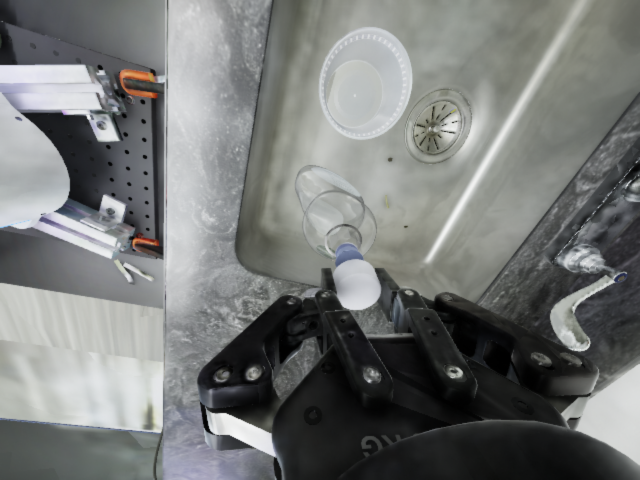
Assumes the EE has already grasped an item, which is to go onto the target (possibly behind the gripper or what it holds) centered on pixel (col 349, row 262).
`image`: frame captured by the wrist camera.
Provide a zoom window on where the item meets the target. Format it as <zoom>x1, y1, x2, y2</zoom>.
<zoom>300, 220, 400, 320</zoom>
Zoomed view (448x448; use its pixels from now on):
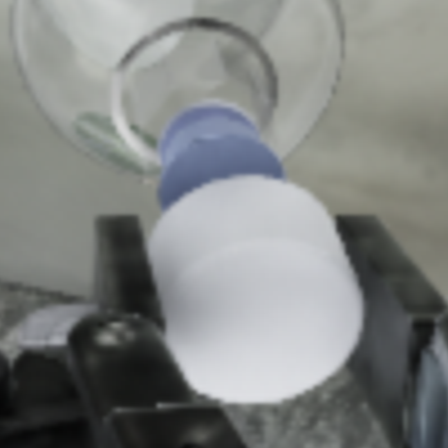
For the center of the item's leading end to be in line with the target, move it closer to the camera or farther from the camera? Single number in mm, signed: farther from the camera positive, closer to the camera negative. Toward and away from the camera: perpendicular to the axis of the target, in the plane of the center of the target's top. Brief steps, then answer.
Leading end at [240, 257], target at [222, 191]
Gap along the axis ≈ 1.7 mm
Pushed straight on, it lands at [238, 251]
Its miss has a component of 62.3 px farther from the camera
Scale that way ≈ 5.05 px/mm
Offset = 62.3 / 5.05 = 12.3 mm
Answer: -12.3
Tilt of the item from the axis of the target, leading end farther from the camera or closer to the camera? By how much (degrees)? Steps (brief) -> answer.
If it were straight, the item would be seen about 38° from end-on
It's seen about 38° from end-on
Its back end leans 38 - 38 = 0°
Answer: 0 deg
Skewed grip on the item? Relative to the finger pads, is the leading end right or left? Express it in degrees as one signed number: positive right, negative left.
0
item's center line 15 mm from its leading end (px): [258, 317]
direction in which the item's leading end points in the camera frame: [-0.05, -0.46, 0.89]
